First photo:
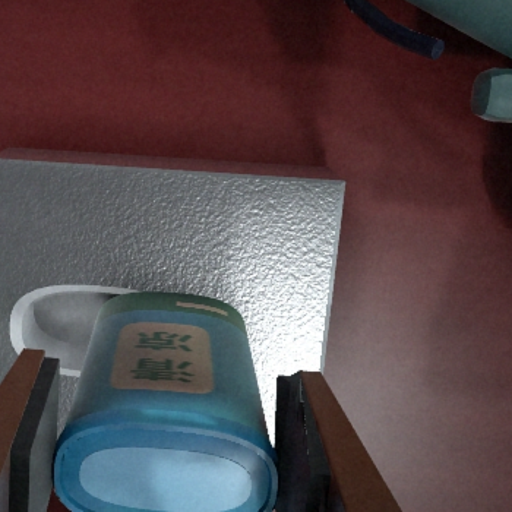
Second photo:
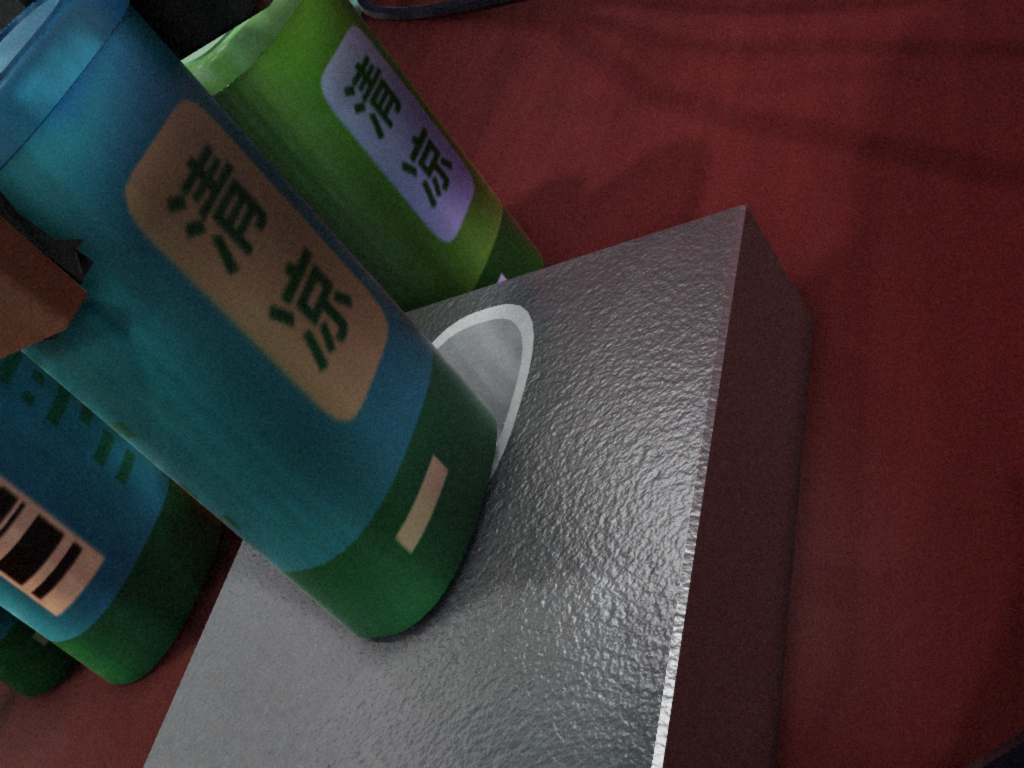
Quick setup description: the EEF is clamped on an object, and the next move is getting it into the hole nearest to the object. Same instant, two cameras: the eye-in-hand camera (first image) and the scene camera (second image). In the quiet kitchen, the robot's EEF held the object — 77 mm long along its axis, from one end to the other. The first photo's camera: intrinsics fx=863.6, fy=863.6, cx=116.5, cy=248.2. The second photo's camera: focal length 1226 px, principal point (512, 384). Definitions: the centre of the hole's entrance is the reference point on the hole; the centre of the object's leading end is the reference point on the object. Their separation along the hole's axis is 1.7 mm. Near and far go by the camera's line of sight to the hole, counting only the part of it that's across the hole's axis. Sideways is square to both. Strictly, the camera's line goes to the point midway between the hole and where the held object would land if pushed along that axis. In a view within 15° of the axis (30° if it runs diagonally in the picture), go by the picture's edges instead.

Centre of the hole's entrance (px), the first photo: (96, 332)
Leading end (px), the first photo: (170, 330)
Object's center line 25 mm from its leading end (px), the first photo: (169, 367)
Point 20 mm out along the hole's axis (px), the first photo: (89, 359)
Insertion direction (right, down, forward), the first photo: [0.07, -0.23, 0.97]
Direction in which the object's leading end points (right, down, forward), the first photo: [0.07, -0.25, 0.97]
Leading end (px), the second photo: (422, 513)
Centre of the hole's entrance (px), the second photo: (449, 418)
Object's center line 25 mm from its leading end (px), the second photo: (305, 397)
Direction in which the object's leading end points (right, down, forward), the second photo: [0.55, 0.64, 0.54]
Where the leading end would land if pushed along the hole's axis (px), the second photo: (429, 520)
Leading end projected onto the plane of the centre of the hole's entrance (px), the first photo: (170, 328)

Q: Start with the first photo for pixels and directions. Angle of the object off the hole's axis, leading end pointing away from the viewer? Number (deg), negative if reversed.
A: -1

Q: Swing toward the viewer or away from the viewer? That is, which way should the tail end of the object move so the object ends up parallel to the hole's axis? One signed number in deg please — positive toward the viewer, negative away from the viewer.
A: 1

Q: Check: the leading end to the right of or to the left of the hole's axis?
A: Right

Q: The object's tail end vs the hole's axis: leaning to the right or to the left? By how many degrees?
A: 0 degrees

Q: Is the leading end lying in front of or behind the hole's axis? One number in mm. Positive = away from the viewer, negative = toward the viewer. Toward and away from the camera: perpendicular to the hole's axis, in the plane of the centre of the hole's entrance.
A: -4.4

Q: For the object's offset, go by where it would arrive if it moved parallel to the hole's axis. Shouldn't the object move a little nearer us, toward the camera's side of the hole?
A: No
